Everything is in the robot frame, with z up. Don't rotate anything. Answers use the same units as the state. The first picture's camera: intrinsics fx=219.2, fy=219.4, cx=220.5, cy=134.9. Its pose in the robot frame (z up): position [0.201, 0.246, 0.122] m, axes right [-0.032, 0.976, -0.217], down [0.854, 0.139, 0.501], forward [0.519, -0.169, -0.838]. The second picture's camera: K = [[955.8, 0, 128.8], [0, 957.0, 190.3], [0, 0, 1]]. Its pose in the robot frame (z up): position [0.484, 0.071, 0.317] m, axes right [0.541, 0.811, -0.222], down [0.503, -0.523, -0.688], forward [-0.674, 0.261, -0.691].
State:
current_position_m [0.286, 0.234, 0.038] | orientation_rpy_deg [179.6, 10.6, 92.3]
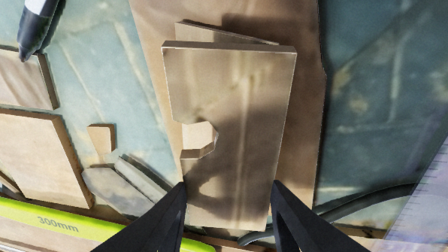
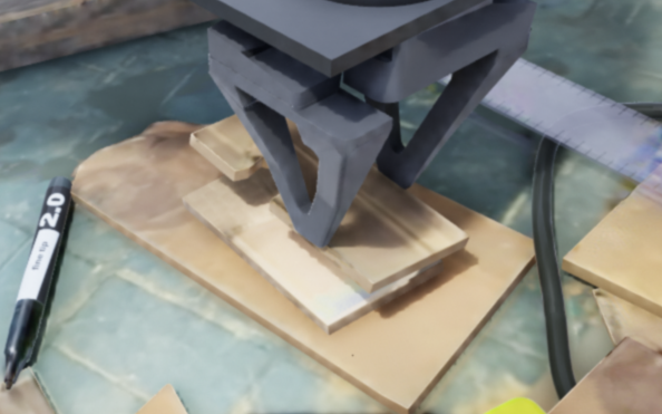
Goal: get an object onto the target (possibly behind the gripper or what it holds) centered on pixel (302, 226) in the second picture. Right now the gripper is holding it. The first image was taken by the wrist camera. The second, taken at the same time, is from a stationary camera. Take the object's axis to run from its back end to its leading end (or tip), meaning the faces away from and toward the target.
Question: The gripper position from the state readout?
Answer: [0.286, 0.234, 0.038]

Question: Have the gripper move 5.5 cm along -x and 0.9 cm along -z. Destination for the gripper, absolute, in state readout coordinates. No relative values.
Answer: [0.231, 0.234, 0.029]

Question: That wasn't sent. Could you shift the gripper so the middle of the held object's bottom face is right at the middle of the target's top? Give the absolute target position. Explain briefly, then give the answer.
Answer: Now at [0.286, 0.234, 0.038]
Move by [-0.006, -0.006, -0.020]
x: 0.286 - 0.006 = 0.280
y: 0.234 - 0.006 = 0.228
z: 0.038 - 0.020 = 0.018
=> [0.280, 0.228, 0.018]
